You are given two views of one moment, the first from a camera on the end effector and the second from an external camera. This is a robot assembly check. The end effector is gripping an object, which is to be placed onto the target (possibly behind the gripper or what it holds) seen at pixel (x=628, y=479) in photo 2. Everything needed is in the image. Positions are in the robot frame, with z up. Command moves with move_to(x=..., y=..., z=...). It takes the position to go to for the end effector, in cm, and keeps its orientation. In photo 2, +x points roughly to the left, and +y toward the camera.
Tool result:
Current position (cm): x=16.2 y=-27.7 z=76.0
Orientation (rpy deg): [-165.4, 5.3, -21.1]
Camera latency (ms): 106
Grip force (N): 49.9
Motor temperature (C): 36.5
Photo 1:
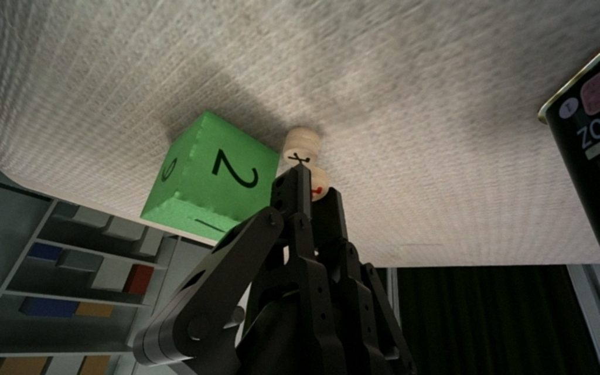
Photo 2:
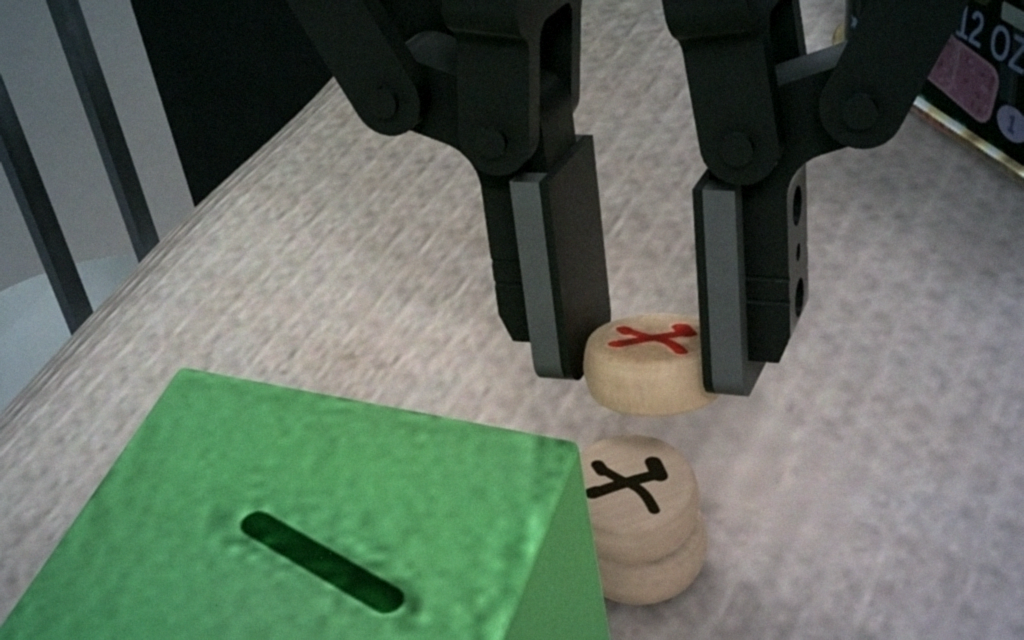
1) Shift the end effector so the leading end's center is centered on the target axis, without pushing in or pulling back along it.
move_to(x=16.8, y=-27.2, z=76.0)
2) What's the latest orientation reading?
[-165.4, 5.3, -21.1]
